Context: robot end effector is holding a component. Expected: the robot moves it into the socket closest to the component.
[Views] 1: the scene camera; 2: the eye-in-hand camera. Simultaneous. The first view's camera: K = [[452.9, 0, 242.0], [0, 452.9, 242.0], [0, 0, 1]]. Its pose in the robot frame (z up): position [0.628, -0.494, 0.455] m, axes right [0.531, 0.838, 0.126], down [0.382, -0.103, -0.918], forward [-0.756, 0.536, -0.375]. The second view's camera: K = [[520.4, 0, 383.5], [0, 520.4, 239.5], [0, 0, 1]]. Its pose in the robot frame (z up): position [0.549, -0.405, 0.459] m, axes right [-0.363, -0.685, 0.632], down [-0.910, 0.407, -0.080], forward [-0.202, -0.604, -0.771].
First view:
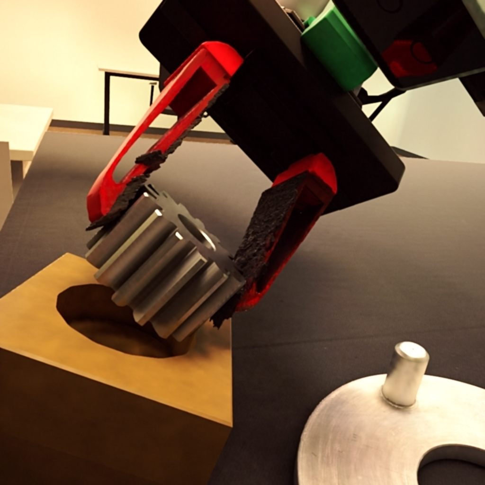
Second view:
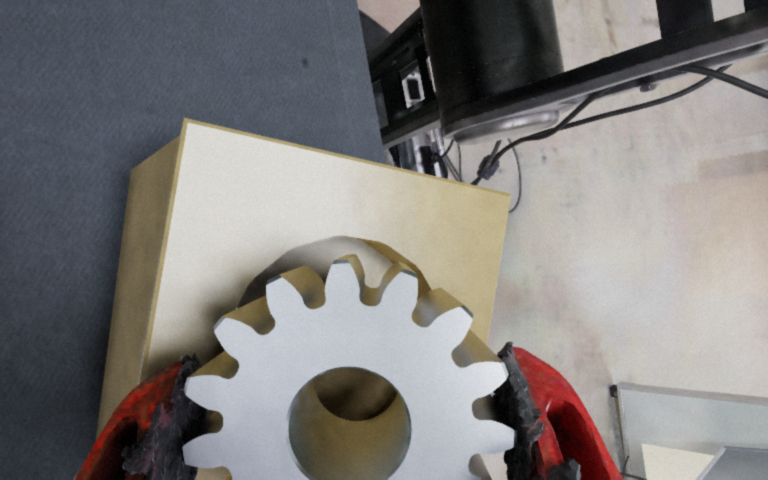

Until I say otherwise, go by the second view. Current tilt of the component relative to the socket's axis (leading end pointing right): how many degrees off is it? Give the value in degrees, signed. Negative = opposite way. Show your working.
Leading end at (356,376)
20 mm back along its center line: (350,415)
If it were straight, that would be at (406,418)
The difference has a component of 52.1 px left
At about 6.85 px/mm, that's 52.1 / 6.85 = 7.6 mm
Its back end leans asin(7.6 / 20) = 22° that way, so its leading end points right
So: 22

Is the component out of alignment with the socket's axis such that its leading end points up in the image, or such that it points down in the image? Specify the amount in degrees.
3° down

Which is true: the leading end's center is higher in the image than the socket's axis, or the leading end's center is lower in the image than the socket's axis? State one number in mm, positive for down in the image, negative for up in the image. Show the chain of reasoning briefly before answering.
Leading end at (356,376), socket at (342,351)
Gap along the axis ≈ 8.8 mm
Pushed straight in, it lands at (340,363)
Its miss has a component of 11.1 px down in the image
Scale that way ≈ 5.21 px/mm
Offset = 11.1 / 5.21 = 2.1 mm
So: 2.1

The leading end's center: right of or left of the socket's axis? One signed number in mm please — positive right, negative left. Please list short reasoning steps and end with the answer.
Leading end at (356,376), socket at (342,351)
Gap along the axis ≈ 8.8 mm
Pushed straight in, it lands at (340,363)
Its miss has a component of 2.0 px left
Scale that way ≈ 5.06 px/mm
Offset = 2.0 / 5.06 = 0.4 mm
So: -0.4

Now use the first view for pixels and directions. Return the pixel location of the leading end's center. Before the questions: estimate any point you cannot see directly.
(140,289)

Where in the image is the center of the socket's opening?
(129,317)

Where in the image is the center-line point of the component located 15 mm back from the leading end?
(173,255)

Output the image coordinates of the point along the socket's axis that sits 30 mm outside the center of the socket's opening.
(163,228)

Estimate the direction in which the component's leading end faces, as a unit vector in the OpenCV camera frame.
[-0.70, 0.70, 0.12]

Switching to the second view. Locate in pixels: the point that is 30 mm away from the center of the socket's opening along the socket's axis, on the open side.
(412,406)

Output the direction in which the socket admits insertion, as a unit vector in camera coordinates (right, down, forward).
[-0.39, -0.05, 0.92]

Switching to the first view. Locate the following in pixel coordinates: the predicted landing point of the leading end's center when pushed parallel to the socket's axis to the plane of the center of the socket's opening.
(131,314)

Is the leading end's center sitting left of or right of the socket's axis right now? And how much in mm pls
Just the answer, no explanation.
0.2 mm right
